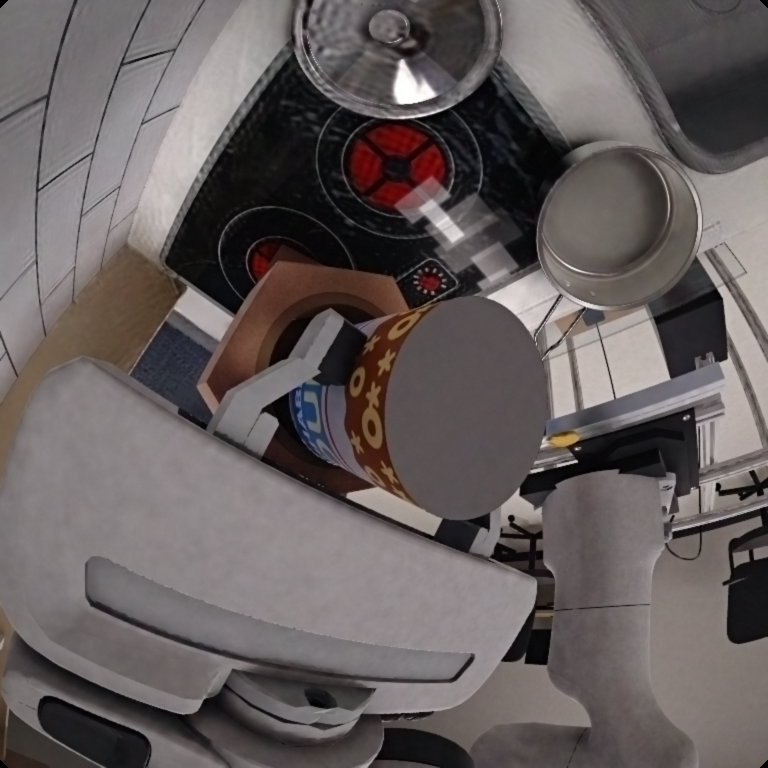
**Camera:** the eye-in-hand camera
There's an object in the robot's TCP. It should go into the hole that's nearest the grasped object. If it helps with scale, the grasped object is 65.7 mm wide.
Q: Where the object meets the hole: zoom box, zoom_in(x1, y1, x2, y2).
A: zoom_in(230, 150, 650, 570)
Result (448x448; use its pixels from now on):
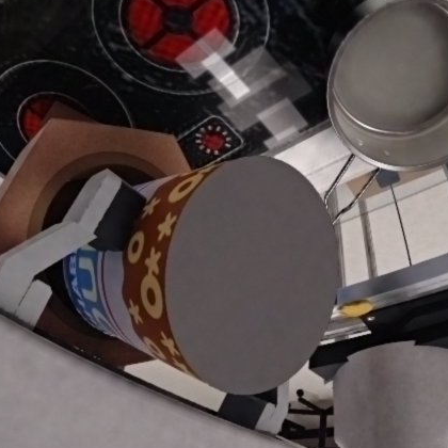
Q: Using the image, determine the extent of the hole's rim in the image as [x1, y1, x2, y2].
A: [40, 164, 186, 326]
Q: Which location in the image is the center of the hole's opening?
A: (120, 244)
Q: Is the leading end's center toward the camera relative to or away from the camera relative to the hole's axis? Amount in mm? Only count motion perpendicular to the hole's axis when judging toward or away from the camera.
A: 6.1 mm away
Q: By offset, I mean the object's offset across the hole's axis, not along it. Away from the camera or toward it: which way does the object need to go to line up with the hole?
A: toward
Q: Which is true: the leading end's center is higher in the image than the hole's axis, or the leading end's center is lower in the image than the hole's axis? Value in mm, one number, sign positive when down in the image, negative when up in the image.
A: +8.1
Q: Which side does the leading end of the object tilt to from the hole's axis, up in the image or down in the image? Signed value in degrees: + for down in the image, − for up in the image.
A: -3
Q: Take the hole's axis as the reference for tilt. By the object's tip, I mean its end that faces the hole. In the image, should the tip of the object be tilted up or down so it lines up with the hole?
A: down
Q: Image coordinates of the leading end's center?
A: (136, 263)
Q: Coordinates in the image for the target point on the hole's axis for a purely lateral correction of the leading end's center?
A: (123, 244)
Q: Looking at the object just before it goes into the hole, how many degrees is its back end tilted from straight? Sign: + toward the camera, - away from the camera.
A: +3°
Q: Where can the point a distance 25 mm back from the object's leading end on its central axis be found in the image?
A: (165, 266)
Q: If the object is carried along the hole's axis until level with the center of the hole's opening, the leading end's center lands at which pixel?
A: (133, 263)
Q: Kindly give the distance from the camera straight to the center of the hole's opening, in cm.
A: 17.0 cm
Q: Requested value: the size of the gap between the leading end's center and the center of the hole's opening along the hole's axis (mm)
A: 2.6
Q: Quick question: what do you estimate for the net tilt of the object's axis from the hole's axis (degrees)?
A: 4
